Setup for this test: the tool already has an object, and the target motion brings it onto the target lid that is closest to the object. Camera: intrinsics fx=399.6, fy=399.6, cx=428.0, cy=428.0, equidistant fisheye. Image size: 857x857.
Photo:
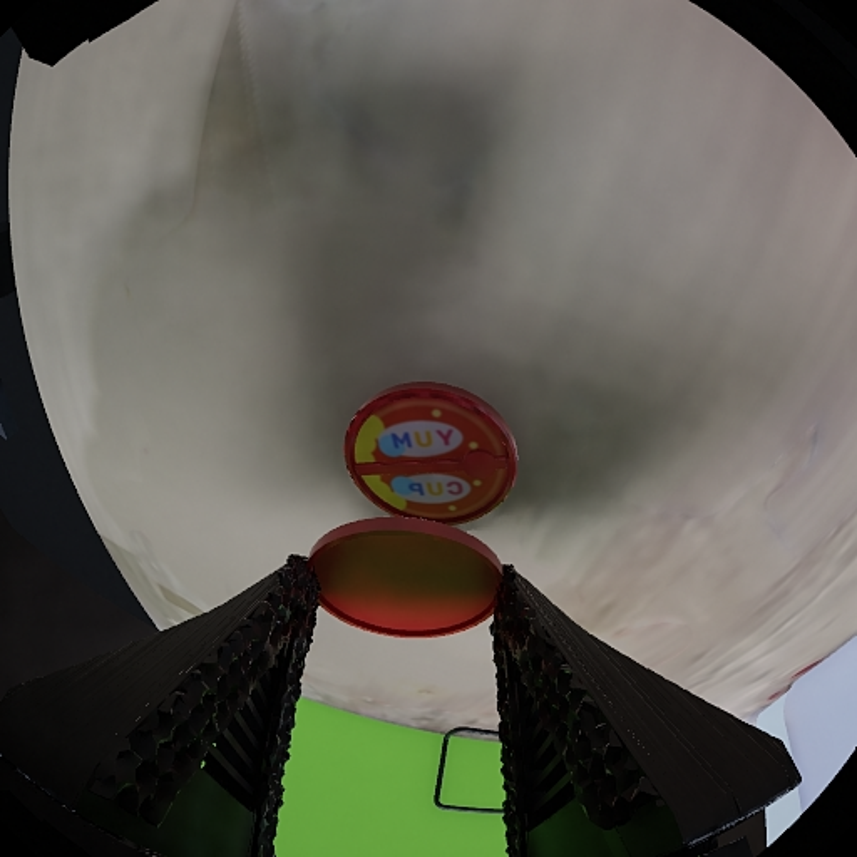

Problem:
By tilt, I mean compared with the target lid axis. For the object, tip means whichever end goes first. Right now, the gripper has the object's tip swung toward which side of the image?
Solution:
Left

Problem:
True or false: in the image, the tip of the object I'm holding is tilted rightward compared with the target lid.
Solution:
False

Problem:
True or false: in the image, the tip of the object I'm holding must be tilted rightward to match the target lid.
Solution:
True

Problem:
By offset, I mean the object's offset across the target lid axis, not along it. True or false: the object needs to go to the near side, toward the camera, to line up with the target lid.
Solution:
True

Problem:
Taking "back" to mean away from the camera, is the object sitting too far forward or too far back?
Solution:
too far back
